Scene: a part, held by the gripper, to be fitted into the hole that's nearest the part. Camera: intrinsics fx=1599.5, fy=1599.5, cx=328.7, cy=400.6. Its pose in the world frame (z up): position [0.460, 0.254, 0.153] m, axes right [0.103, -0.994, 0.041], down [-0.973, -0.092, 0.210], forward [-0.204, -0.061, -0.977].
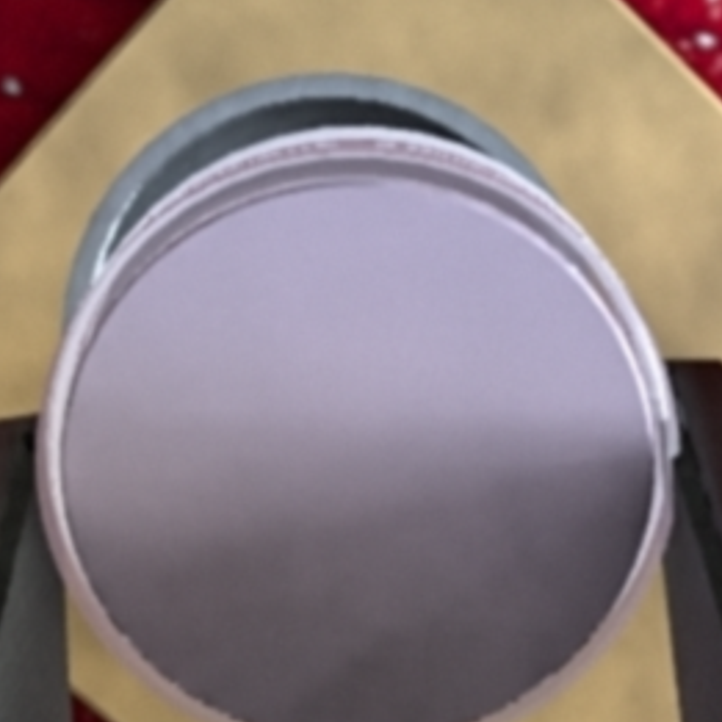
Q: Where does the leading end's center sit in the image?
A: (356, 413)

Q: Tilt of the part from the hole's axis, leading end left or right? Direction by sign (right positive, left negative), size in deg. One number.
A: 3

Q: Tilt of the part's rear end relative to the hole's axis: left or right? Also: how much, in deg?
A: left, 3 degrees

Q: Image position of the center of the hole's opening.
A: (330, 345)

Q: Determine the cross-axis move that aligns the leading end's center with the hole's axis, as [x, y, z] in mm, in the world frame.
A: [-0.5, 0.5, 0.0]

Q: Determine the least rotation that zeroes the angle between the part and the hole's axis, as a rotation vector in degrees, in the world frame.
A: [3, 4, 0]

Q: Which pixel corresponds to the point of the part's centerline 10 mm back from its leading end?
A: (356, 460)

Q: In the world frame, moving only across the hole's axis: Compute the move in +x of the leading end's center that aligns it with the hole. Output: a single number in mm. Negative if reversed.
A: -0.5

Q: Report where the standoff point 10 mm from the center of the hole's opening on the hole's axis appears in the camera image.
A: (335, 367)

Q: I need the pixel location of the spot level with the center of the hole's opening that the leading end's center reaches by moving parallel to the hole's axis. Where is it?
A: (337, 340)

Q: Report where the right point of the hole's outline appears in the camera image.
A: (573, 343)

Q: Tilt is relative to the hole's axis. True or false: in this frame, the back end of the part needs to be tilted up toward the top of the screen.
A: True

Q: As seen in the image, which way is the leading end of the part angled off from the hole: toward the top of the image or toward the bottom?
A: top

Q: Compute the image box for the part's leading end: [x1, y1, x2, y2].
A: [70, 124, 643, 674]

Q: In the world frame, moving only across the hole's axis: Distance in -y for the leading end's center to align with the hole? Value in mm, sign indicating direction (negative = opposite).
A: -0.5
